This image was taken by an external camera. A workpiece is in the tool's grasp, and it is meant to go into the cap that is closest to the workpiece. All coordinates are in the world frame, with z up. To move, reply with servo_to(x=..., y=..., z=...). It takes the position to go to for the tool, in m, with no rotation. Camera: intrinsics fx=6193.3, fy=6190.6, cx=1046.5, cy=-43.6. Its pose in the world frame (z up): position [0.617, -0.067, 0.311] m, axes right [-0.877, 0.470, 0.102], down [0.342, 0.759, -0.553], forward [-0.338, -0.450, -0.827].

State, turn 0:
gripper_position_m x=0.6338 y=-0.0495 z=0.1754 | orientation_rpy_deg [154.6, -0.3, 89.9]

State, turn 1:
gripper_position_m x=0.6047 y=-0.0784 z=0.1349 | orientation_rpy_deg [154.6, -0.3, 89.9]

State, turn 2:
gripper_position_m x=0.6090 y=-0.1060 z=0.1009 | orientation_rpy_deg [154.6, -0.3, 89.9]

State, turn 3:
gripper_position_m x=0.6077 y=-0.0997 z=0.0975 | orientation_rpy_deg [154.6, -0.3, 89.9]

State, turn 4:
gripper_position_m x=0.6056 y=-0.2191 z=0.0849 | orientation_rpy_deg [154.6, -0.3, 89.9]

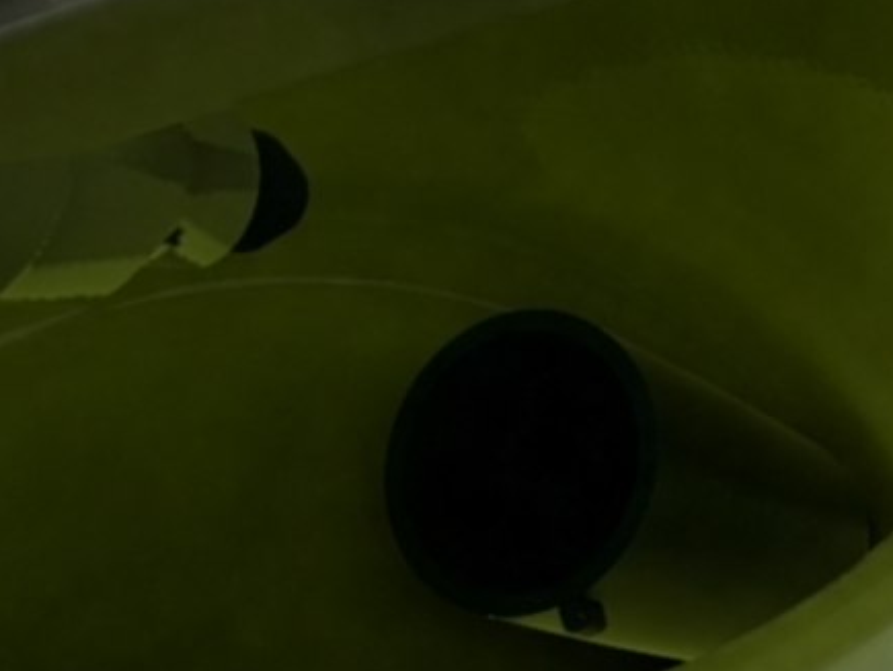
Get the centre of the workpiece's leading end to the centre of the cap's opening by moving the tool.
servo_to(x=0.5924, y=-0.2168, z=0.0506)
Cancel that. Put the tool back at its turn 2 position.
servo_to(x=0.6090, y=-0.1060, z=0.1009)
